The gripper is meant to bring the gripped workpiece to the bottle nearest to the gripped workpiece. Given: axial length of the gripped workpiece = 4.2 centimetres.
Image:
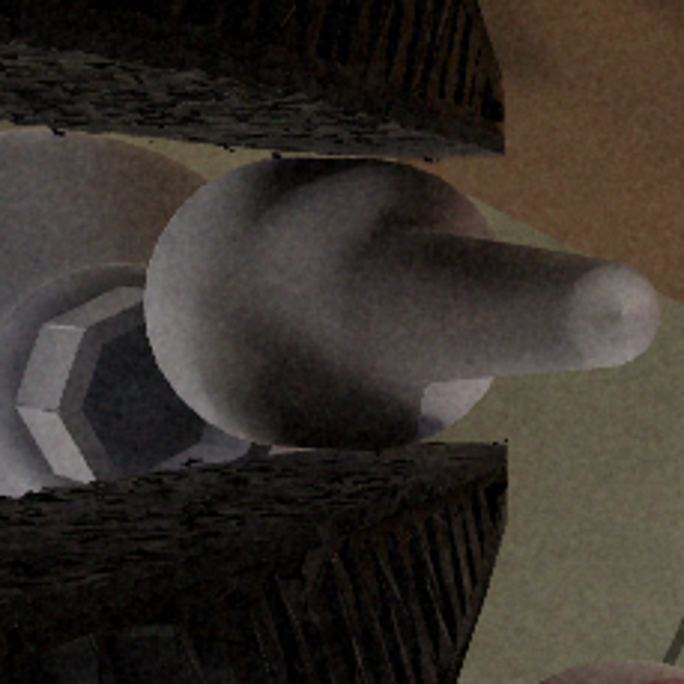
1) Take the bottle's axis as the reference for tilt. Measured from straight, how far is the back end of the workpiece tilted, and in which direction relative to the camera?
7°, away from the camera
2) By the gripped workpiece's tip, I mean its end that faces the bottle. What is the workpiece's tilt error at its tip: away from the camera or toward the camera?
The tip is off by 7° toward the camera.
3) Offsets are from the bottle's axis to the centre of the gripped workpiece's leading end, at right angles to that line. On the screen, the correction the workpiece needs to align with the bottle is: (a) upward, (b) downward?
(b) downward
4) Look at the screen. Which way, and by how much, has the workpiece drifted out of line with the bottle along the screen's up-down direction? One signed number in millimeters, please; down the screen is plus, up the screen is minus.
-7 mm
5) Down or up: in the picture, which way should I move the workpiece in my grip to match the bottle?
down
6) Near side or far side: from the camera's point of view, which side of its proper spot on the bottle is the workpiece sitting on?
Far side
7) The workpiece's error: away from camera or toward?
Away from the camera.
